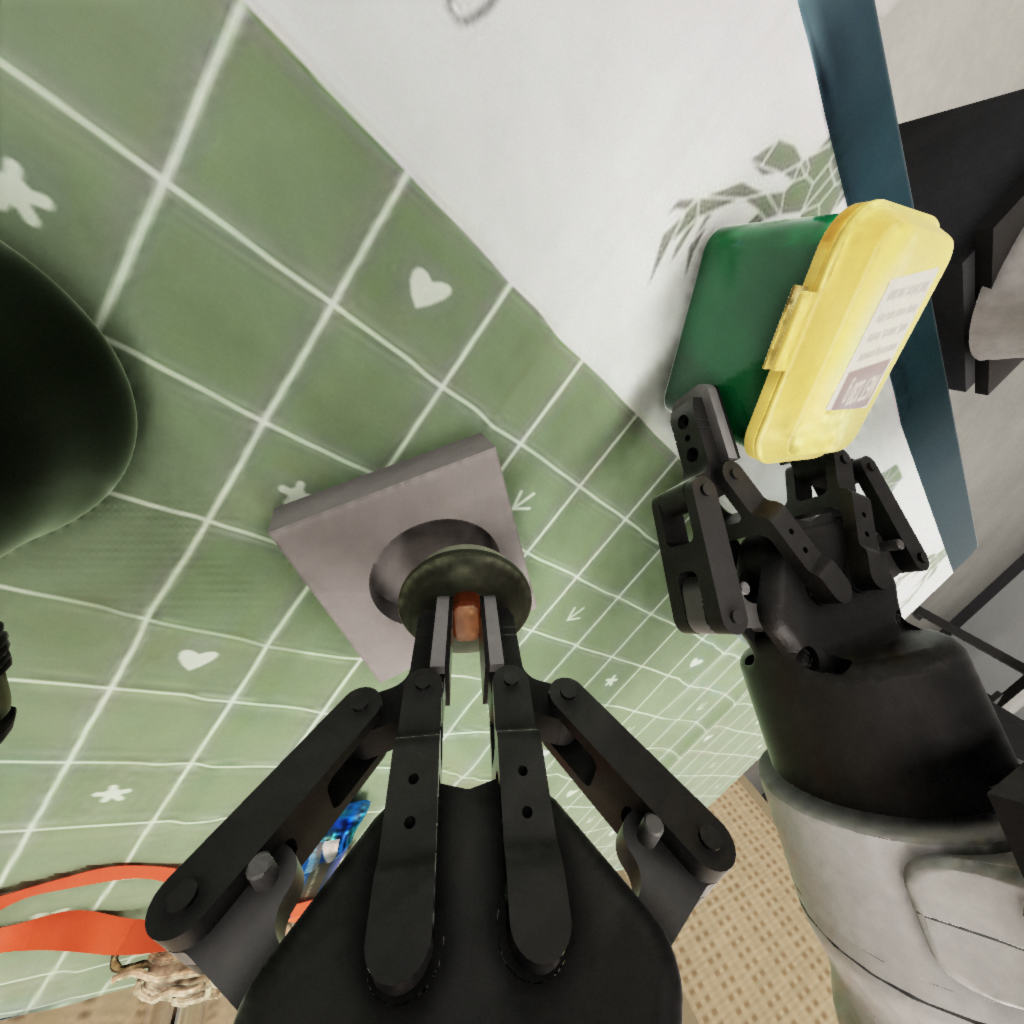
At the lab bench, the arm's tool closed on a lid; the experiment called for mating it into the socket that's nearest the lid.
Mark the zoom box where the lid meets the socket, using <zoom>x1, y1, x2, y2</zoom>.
<zoom>300, 430, 630, 760</zoom>
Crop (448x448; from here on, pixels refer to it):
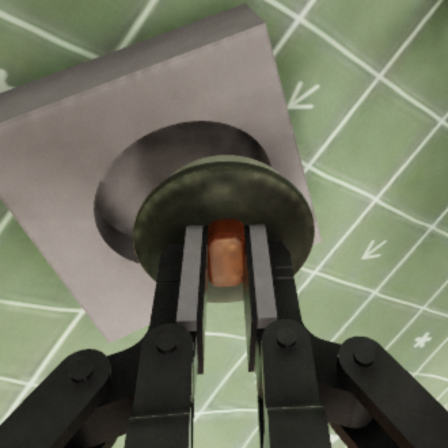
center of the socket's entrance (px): (189, 198)
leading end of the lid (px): (225, 212)
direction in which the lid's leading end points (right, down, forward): [-0.11, -0.49, 0.87]
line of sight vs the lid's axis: 40 deg
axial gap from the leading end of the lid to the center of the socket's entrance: 7.6 mm
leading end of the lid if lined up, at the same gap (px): (193, 212)
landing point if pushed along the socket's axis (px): (219, 199)

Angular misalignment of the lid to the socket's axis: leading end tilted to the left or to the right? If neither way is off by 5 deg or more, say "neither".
right

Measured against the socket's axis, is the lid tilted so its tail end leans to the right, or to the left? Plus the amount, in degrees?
left, 15 deg

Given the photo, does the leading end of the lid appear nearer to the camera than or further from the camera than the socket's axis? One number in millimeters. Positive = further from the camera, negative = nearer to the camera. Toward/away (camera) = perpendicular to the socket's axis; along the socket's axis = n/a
5.9

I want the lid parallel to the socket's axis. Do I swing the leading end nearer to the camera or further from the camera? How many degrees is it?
nearer, 5 deg

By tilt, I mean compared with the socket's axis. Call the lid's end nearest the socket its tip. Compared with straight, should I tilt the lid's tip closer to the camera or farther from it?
Closer to the camera.

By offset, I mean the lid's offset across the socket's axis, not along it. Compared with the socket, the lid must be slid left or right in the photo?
Left
